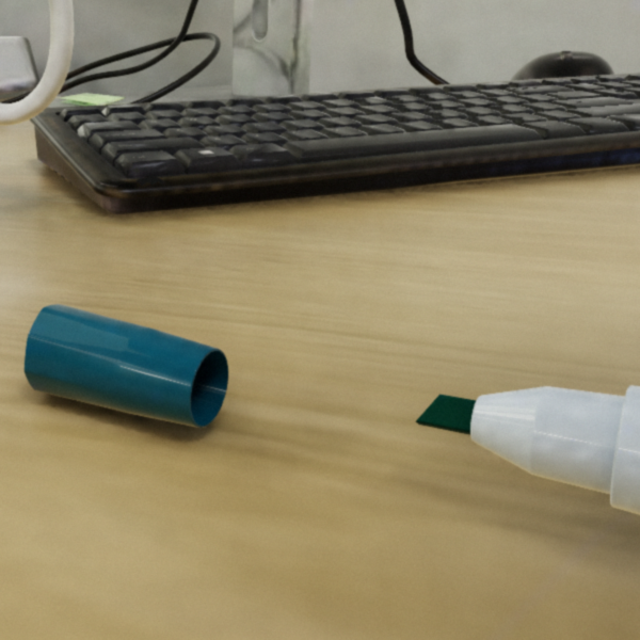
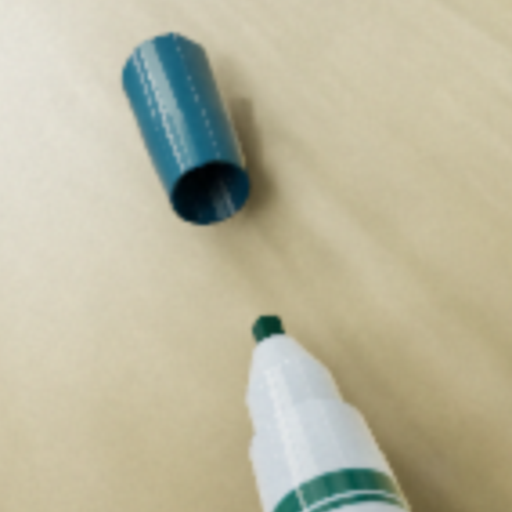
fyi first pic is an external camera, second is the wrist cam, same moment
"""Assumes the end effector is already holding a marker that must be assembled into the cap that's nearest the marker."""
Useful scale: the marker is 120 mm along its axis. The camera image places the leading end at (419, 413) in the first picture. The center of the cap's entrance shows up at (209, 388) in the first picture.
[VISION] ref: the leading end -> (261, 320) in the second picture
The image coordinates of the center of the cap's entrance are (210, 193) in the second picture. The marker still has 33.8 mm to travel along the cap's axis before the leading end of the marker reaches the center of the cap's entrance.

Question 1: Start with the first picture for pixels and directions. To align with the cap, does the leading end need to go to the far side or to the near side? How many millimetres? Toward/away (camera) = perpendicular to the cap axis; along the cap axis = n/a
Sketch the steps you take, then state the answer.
The first picture: leading end at (419, 413), cap at (209, 388)
The second picture: leading end at (261, 320), cap at (210, 193)
Let g be the gap along the axis, d the offset away from the first picture's camera, and s the offset downward in the first picture
s ≈ -3.9 mm
In the first picture it looks 30.0 mm out along the axis: 0.9 g + 0.43 d + 0.01 s = 30.0
In the second picture it looks 0.2 mm across the axis (right is positive): 0.95 d - 0.3 s = 0.2
Solving: g = 33.9 mm, d = -1.0 mm
So: 1.0 mm to the far side
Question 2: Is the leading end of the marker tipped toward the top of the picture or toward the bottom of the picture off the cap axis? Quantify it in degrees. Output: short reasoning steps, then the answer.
Leading end at (419, 413)
20 mm back along its center line: (577, 444)
If it were straight, that would be at (577, 451)
The difference has a component of 6.3 px toward the top of the picture
At about 7.67 px/mm, that's 6.3 / 7.67 = 0.8 mm
Its back end leans asin(0.8 / 20) = 2° that way, so its leading end points toward the bottom of the picture
So: 2° down
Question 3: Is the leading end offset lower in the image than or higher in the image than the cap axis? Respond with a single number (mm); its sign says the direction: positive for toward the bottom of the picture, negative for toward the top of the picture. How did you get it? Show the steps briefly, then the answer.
Leading end at (419, 413), cap at (209, 388)
Gap along the axis ≈ 33.8 mm
Pushed straight in, it lands at (212, 364)
Its miss has a component of 23.3 px toward the top of the picture
Scale that way ≈ 5.9 px/mm
Offset = 23.3 / 5.9 = 3.9 mm
So: -3.9
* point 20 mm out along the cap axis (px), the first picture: (323, 417)
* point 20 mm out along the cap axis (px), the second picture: (242, 275)
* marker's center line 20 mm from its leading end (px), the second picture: (297, 420)
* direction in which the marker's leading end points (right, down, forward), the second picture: [-0.33, -0.49, 0.81]
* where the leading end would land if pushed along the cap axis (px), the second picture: (204, 175)
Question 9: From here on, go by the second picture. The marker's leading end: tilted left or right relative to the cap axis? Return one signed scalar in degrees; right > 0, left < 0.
+1
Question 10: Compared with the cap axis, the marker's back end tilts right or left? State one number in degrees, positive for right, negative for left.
-1
